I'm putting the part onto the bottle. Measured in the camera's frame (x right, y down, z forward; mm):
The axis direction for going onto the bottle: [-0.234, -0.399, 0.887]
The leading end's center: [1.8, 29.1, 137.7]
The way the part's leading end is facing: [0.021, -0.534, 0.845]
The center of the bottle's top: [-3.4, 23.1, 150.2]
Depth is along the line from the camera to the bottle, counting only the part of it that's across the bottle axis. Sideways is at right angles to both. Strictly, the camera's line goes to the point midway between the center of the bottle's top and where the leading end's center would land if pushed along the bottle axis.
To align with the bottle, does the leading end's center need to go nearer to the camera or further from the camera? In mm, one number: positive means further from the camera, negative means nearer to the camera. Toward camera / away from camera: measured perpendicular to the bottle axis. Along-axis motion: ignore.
-1
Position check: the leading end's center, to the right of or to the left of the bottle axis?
right
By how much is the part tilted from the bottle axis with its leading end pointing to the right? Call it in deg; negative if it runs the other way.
16
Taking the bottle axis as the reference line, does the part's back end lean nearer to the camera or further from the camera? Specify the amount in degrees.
3° further
